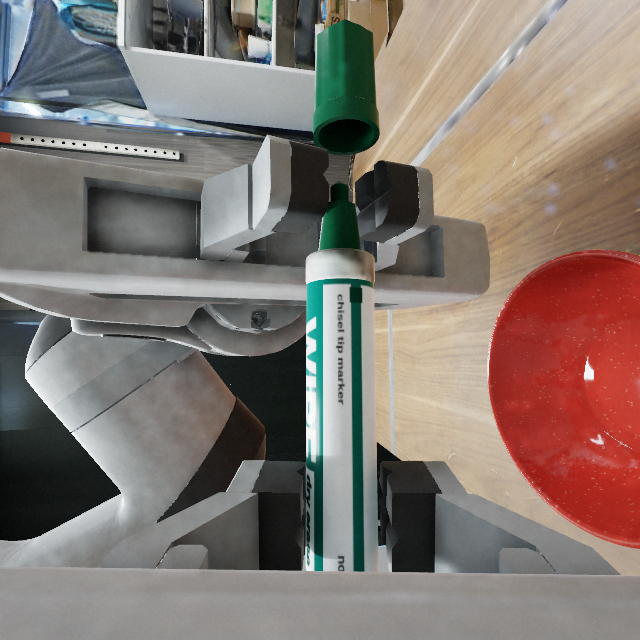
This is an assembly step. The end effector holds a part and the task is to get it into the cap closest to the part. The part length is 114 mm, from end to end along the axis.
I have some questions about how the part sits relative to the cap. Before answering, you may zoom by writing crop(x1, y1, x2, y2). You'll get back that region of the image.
crop(210, 20, 490, 300)
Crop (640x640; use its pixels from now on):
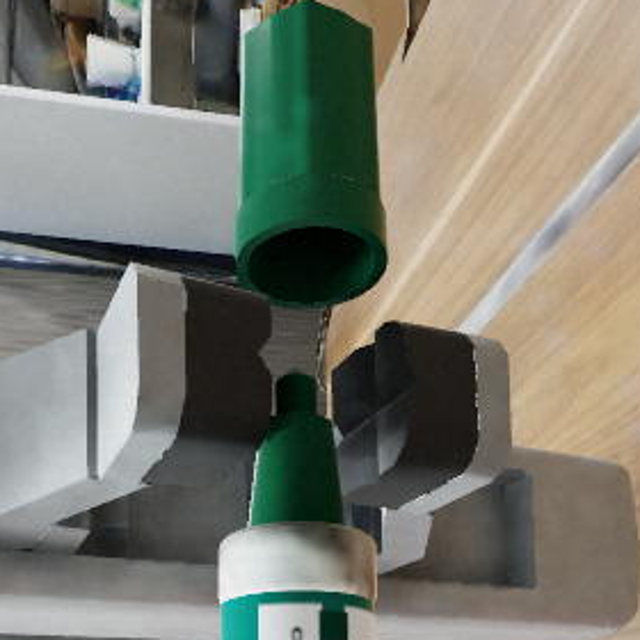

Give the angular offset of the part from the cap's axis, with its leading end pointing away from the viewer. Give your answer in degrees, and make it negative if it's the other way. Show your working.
Leading end at (295,366)
20 mm back along its center line: (297,543)
If it were straight, that would be at (299,543)
The difference has a component of 0.5 px toward the viewer
At about 2.44 px/mm, that's 0.5 / 2.44 = 0.2 mm
Its tail end leans asin(0.2 / 20) = 1° that way, so its leading end points away from the viewer
Final answer: 1

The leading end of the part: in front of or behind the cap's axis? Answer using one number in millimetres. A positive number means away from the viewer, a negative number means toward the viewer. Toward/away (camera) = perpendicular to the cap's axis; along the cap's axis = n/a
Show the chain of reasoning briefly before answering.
Leading end at (295,366), cap at (310,267)
Gap along the axis ≈ 13.4 mm
Pushed straight in, it lands at (293,251)
Its miss has a component of 17.4 px toward the viewer
Scale that way ≈ 5.28 px/mm
Offset = 17.4 / 5.28 = 3.3 mm
Final answer: -3.3
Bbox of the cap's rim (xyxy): [246, 226, 375, 303]
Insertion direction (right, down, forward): [-0.01, -1.00, 0.10]
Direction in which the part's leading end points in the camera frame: [0.00, -0.99, 0.10]
